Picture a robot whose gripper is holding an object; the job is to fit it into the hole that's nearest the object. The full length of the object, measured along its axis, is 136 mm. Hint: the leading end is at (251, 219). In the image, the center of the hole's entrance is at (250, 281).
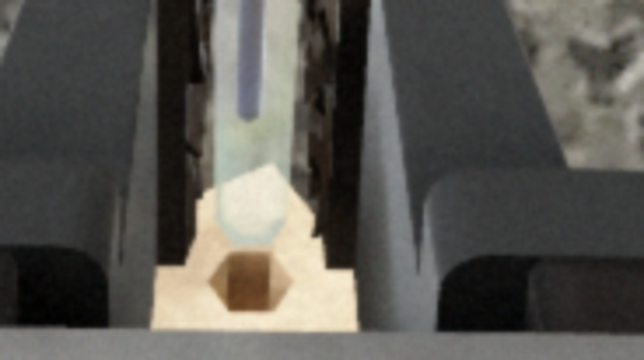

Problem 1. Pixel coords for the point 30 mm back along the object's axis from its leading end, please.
(256, 49)
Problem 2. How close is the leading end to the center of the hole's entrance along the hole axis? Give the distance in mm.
2 mm
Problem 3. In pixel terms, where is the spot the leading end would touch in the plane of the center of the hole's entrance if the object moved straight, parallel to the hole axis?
(250, 233)
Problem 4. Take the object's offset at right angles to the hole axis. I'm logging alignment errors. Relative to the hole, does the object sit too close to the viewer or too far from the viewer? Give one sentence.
It sits too far from the viewer.
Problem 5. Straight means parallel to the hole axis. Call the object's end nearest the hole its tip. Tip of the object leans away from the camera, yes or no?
Yes
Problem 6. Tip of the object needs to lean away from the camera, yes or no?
No
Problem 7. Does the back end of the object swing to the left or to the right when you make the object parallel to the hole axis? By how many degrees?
Right, 1 degree
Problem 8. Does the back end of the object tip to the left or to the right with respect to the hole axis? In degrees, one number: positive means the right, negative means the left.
-1
